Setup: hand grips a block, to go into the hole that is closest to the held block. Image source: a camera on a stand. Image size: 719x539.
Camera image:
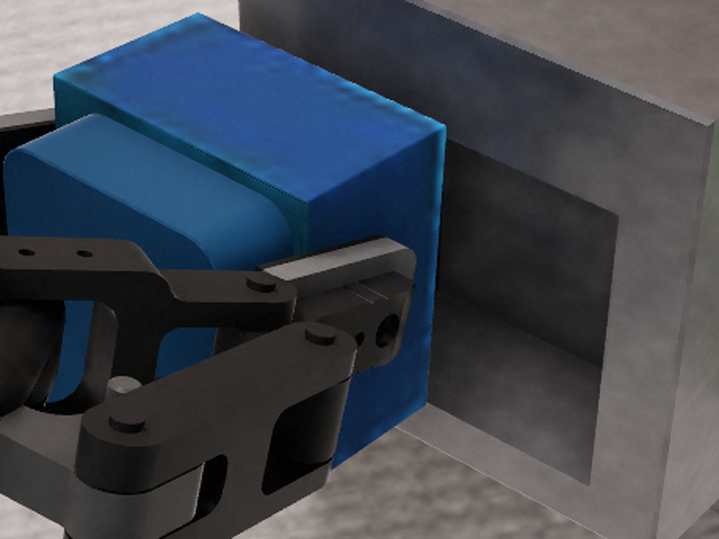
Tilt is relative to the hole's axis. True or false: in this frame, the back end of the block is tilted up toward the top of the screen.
True

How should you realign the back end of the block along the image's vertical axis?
Tilt it down

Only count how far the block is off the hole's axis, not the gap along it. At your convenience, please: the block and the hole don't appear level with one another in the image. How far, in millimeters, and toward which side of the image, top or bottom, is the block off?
Toward the top, 30.7 mm

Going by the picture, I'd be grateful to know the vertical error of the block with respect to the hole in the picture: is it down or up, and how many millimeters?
Up, 30.7 mm

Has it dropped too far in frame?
No

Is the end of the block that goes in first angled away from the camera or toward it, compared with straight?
away

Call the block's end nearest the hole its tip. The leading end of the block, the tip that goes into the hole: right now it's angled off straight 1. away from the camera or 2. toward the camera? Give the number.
1

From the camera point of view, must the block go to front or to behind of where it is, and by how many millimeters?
To front, 11.5 mm

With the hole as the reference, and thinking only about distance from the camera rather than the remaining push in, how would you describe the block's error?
Further from the camera than the target

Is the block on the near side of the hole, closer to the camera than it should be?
No
